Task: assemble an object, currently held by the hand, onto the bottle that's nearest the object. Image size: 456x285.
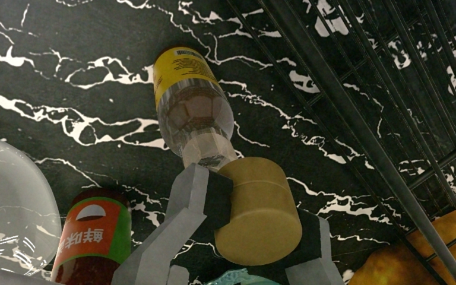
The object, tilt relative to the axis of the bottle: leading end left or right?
Right

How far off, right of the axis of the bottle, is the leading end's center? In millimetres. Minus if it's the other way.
11.3

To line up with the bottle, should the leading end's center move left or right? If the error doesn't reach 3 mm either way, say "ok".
Left

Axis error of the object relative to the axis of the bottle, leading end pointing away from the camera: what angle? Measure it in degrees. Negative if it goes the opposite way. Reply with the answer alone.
-7

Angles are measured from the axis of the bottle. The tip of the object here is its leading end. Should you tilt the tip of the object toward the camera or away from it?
away

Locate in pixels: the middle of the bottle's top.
[214, 176]

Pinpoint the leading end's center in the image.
[248, 185]

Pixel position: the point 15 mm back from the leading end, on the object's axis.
[254, 215]

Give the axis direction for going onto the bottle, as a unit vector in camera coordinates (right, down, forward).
[-0.20, -0.46, 0.86]

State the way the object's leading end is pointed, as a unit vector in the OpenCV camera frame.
[-0.10, -0.60, 0.79]

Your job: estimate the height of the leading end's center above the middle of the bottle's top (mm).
13.7

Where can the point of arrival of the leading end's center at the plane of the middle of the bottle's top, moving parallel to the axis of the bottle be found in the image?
[239, 167]
